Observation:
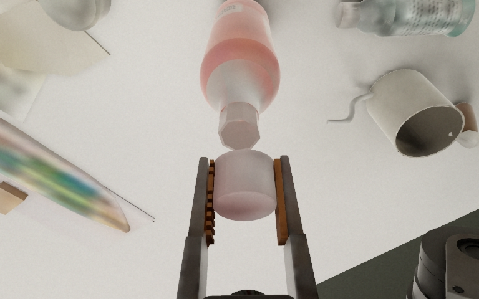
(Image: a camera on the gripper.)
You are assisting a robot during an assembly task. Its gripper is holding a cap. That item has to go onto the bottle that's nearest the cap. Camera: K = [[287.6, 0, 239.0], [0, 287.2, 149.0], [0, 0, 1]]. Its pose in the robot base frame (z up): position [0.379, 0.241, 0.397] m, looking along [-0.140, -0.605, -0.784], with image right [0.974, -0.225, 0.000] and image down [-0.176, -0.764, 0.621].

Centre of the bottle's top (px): (239, 135)
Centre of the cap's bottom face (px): (243, 168)
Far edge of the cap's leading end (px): (243, 184)
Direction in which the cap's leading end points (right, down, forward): [-0.01, -0.79, 0.61]
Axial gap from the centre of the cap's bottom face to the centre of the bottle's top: 25.8 mm
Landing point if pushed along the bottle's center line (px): (243, 138)

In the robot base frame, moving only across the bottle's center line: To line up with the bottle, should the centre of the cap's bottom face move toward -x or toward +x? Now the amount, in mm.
-x, 1.9 mm

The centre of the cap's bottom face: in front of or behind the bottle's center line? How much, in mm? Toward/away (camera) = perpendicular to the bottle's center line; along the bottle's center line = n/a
Behind, 2.1 mm

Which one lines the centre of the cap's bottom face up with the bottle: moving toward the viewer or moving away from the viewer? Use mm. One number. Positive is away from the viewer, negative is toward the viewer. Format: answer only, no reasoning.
-2.1

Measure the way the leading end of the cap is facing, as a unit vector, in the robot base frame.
[0.04, 0.23, -0.97]

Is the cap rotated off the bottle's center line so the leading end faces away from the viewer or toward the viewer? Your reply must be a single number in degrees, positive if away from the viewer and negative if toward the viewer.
-14

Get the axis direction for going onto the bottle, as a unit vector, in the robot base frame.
[0.00, 0.00, -1.00]

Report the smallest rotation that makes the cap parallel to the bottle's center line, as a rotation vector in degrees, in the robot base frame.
[-14, 3, 0]
